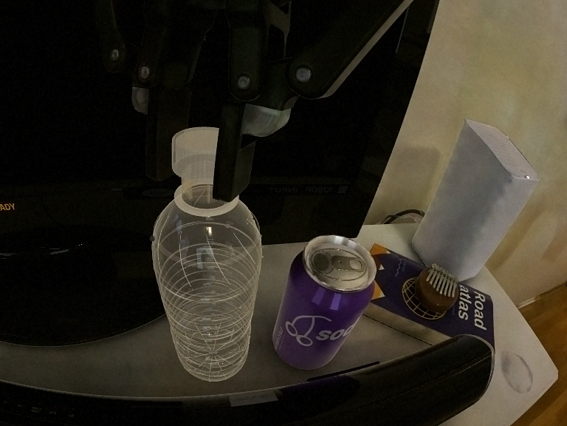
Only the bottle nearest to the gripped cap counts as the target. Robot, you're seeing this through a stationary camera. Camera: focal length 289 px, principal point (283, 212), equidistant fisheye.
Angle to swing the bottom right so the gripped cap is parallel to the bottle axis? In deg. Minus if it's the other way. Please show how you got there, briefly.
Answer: Bottom at (205, 166)
10 mm back along its center line: (206, 144)
If it were straight, that would be at (205, 145)
The difference has a component of 0.2 px right
At about 2.37 px/mm, that's 0.2 / 2.37 = 0.1 mm
Its back end leans asin(0.1 / 10) = 1° that way, so its bottom points left
Answer: 1
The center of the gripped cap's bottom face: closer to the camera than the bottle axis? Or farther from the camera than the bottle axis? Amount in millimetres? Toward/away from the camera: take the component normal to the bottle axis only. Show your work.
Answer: Bottom at (205, 166), bottle at (206, 172)
Gap along the axis ≈ 6.6 mm
Pushed straight on, it lands at (204, 179)
Its miss has a component of 7.3 px closer to the camera
Scale that way ≈ 1.1 px/mm
Offset = 7.3 / 1.1 = 6.6 mm
Answer: 6.6 mm closer
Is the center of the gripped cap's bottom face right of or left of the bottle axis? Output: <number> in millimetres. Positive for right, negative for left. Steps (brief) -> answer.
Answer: Bottom at (205, 166), bottle at (206, 172)
Gap along the axis ≈ 6.6 mm
Pushed straight on, it lands at (204, 179)
Its miss has a component of 1.6 px left
Scale that way ≈ 2.18 px/mm
Offset = 1.6 / 2.18 = 0.7 mm
Answer: -0.7
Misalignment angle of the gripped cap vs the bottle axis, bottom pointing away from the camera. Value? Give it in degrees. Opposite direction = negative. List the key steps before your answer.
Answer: Bottom at (205, 166)
10 mm back along its center line: (206, 144)
If it were straight, that would be at (205, 145)
The difference has a component of 0.3 px farther from the camera
At about 0.97 px/mm, that's 0.3 / 0.97 = 0.3 mm
Its back end leans asin(0.3 / 10) = 2° that way, so its bottom points closer to the camera
Answer: -2
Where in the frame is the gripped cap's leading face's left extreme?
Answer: (172, 165)
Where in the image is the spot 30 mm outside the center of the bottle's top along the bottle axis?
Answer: (209, 109)
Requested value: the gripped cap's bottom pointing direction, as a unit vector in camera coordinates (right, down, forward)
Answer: [-0.16, 0.81, 0.56]
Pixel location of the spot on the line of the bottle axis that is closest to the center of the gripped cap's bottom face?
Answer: (206, 159)
